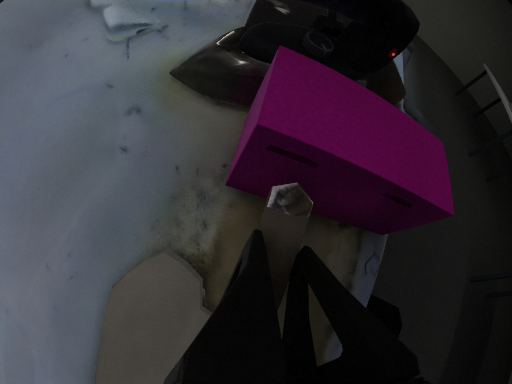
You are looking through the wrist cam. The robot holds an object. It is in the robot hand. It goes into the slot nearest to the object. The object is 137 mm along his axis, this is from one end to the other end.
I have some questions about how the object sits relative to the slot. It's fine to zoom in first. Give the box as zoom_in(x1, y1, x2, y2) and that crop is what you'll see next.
zoom_in(200, 110, 370, 280)
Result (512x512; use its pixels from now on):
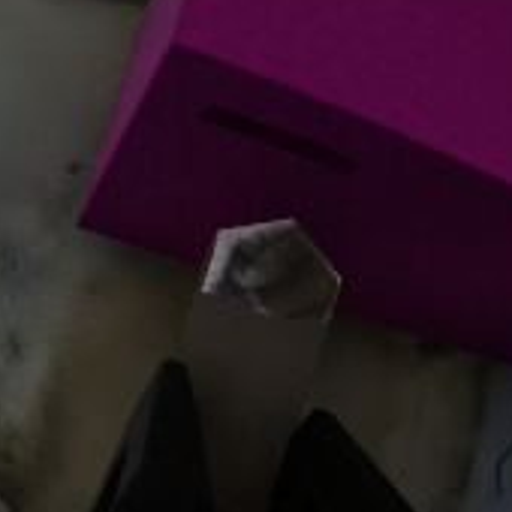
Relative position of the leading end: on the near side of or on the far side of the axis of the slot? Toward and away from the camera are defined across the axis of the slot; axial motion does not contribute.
far side
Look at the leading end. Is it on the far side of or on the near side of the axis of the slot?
far side
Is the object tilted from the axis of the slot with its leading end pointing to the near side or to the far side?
near side
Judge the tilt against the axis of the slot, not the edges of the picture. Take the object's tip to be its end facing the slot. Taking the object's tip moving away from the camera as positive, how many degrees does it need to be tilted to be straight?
11°
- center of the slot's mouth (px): (283, 139)
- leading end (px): (291, 218)
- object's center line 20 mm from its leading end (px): (257, 328)
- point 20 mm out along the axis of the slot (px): (263, 254)
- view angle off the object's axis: 75°
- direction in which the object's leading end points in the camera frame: [0.31, -0.93, 0.17]
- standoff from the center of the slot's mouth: 5.8 mm
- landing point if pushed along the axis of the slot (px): (296, 189)
